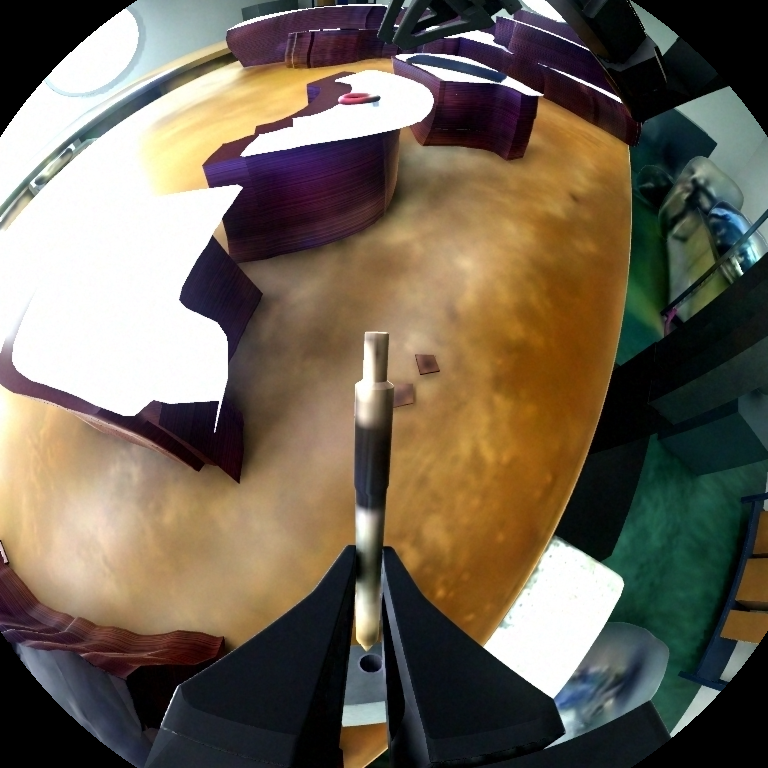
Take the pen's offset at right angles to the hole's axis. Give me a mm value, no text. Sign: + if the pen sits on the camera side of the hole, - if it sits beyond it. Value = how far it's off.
-6.2

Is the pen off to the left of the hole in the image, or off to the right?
It's off to the left.

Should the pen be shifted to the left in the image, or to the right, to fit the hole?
It should be shifted to the right.

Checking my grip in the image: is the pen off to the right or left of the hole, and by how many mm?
Left, 1.9 mm
